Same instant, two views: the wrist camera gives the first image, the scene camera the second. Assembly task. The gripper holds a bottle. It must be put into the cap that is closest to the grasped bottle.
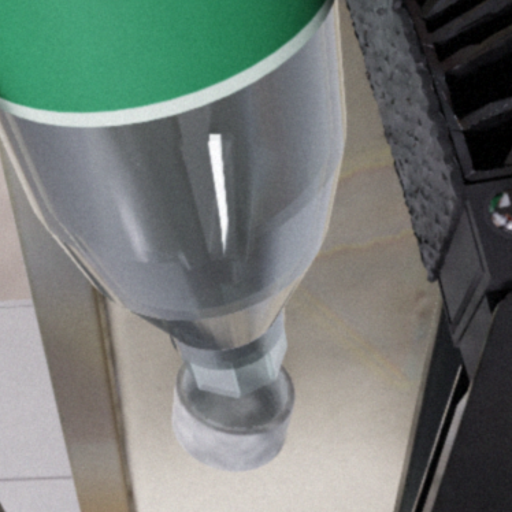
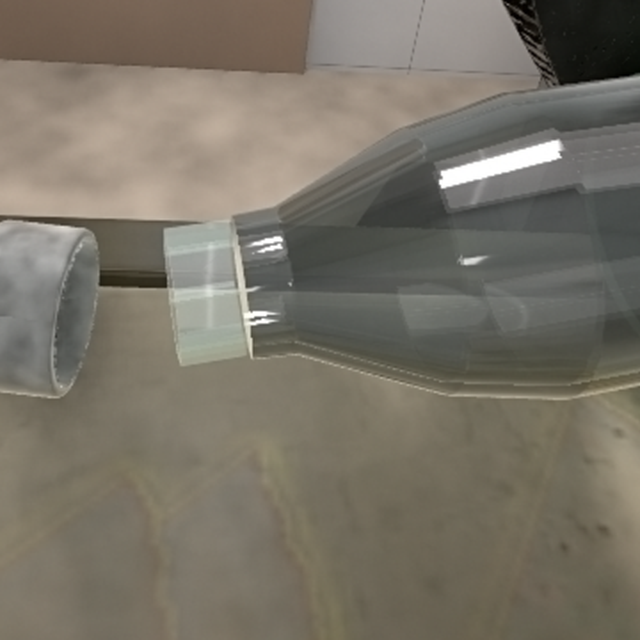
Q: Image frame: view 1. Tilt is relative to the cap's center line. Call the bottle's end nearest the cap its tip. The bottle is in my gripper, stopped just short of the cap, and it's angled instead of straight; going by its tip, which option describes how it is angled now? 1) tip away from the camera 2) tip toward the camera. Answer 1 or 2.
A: 1

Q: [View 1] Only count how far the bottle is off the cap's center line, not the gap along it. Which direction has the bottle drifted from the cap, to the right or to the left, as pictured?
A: It has drifted to the left.

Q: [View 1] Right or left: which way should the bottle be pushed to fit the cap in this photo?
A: It should be pushed to the right.

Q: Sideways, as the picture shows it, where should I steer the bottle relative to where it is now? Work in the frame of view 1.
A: Further right

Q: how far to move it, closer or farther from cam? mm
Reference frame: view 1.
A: farther, 4.4 mm

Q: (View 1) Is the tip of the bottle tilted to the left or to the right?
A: The tip is tilted to the right.
